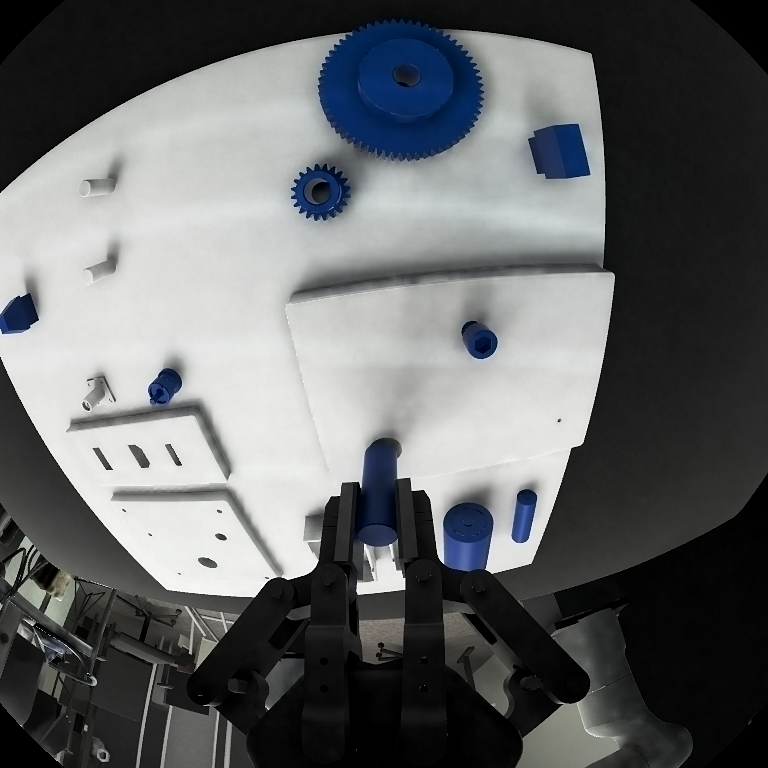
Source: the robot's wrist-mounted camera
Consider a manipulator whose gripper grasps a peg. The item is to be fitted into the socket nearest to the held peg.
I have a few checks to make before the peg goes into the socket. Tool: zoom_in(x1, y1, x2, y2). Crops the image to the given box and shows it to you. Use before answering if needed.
zoom_in(310, 370, 480, 540)
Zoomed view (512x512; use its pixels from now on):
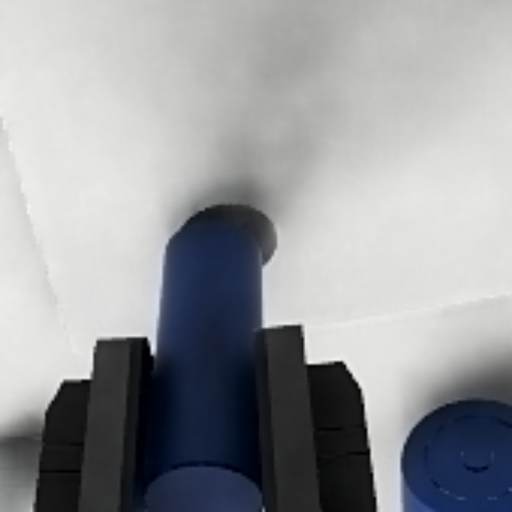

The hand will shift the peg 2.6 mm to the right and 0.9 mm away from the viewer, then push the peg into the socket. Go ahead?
Not yet. Swing the peg's back end 5.2 deg to the right, pivoting on its leading end. Then make that move, and guide it straight in.
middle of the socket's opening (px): (227, 243)
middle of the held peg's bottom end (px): (213, 256)
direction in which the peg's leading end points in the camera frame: [0.02, -0.48, 0.87]
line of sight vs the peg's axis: 40.9 deg
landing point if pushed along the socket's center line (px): (211, 240)
